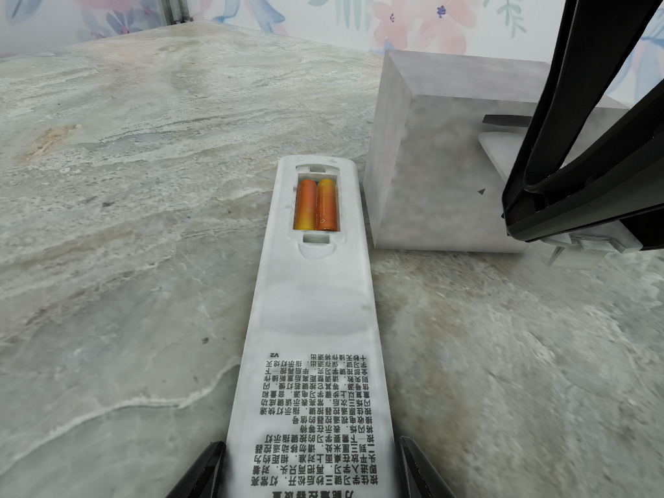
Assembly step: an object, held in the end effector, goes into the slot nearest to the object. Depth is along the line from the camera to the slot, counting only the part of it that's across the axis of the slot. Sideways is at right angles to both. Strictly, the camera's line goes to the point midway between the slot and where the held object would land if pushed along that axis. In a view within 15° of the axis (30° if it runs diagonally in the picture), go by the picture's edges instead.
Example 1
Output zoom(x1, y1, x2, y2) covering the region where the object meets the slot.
zoom(344, 30, 664, 350)
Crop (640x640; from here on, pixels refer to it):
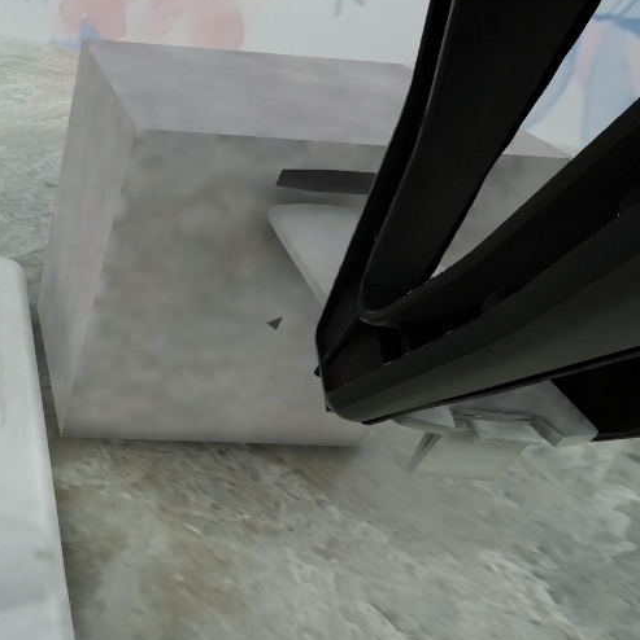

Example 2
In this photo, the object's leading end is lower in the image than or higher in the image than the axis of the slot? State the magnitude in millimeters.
Lower, 5.3 mm

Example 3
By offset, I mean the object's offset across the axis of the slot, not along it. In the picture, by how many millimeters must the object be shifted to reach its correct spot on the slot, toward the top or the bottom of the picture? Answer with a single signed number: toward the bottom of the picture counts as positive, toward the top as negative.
-5.3 mm

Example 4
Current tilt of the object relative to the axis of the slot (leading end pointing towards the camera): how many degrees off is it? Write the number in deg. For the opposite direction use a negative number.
-5

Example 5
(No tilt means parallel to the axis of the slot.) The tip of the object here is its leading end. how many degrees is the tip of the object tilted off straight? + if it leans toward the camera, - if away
-5°

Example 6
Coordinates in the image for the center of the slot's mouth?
[345, 182]

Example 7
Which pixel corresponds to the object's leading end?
[327, 211]

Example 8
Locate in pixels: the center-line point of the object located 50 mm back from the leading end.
[454, 375]

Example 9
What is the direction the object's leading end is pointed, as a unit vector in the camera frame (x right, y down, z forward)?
[0.06, -0.70, 0.71]

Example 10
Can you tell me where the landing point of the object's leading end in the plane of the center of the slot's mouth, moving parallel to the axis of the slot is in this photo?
[321, 205]
